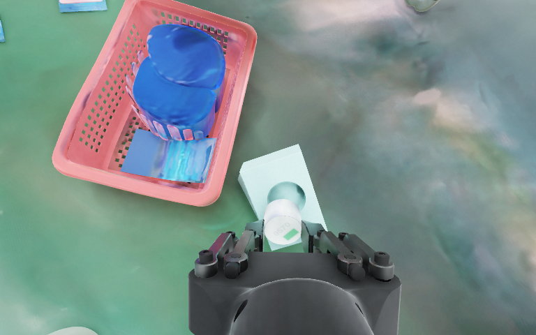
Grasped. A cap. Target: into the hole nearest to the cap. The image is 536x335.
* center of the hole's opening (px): (286, 199)
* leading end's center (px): (282, 213)
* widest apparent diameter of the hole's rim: 39 px
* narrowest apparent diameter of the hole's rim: 35 px
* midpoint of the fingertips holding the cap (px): (281, 222)
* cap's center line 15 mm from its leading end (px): (282, 225)
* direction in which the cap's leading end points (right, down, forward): [0.02, -0.48, 0.88]
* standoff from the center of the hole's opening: 6.9 mm
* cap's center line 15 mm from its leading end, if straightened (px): (282, 222)
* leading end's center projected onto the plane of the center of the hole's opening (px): (281, 210)
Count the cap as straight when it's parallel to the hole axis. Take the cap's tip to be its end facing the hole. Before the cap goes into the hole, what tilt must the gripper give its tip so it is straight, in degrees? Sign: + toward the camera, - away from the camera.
-12°
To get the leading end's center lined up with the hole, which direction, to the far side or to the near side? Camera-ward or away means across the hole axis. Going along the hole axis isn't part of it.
near side
